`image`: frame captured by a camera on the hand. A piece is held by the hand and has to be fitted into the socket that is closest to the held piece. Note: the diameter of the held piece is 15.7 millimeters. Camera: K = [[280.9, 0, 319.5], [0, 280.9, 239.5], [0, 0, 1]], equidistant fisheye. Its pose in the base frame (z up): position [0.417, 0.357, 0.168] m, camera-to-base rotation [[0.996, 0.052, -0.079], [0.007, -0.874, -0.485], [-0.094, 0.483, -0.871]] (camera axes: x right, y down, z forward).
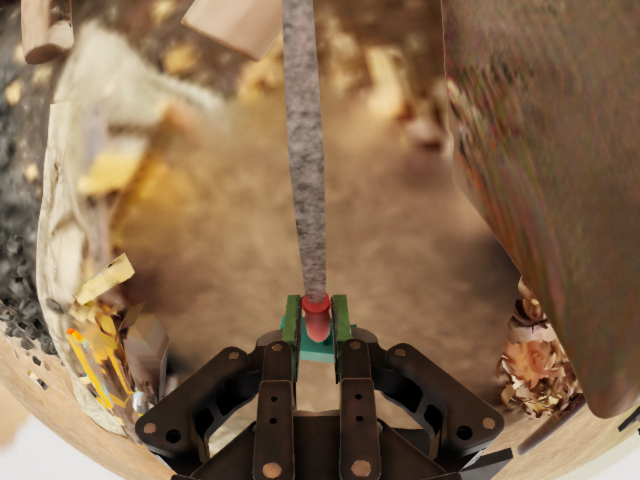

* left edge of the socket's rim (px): (314, 335)

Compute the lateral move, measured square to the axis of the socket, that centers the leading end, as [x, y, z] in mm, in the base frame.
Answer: [3.6, 1.3, -0.6]
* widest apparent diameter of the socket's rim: 23 px
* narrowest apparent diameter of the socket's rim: 21 px

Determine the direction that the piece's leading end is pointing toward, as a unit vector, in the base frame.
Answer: [-0.01, -0.91, -0.42]
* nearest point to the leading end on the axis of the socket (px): (323, 332)
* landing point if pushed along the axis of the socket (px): (320, 336)

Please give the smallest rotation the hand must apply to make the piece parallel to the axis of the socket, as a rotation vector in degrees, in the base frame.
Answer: [1, -6, 14]
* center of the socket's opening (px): (325, 334)

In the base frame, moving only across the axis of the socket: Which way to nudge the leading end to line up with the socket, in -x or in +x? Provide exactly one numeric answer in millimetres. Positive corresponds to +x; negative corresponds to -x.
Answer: 3.6
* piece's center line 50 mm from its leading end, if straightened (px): (293, 309)
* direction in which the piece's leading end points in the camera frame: [0.02, 0.59, 0.81]

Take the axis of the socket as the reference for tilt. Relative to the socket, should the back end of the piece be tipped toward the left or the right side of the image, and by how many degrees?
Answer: Toward the left side, 15 degrees

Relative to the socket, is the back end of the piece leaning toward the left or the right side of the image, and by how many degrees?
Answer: Toward the right side, 15 degrees
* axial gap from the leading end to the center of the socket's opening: 4.2 mm
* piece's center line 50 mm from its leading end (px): (316, 308)
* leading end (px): (318, 334)

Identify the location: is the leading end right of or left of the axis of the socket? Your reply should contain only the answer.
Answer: left

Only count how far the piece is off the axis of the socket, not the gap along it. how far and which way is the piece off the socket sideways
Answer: 3.8 mm left
